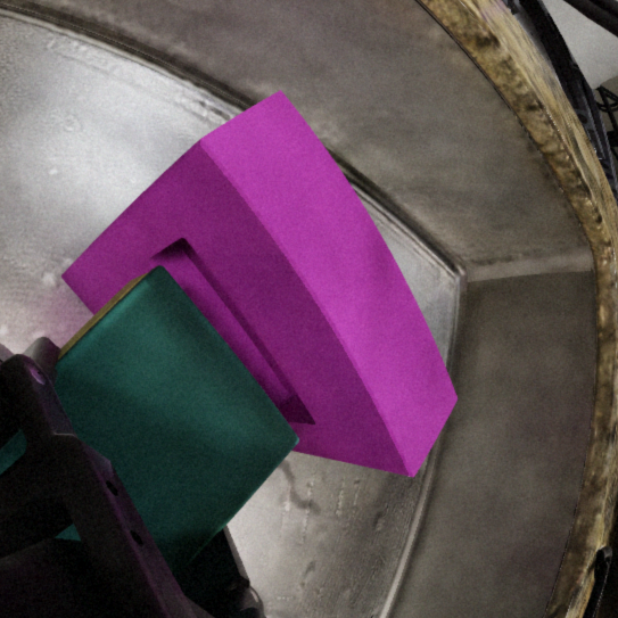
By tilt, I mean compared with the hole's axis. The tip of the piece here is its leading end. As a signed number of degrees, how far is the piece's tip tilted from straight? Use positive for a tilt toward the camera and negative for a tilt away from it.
+6°

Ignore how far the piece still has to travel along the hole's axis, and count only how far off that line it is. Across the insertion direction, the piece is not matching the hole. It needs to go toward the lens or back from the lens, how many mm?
Toward the lens, 1.5 mm.

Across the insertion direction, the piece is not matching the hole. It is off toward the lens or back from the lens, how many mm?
Back from the lens, 1.5 mm.

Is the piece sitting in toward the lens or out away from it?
out
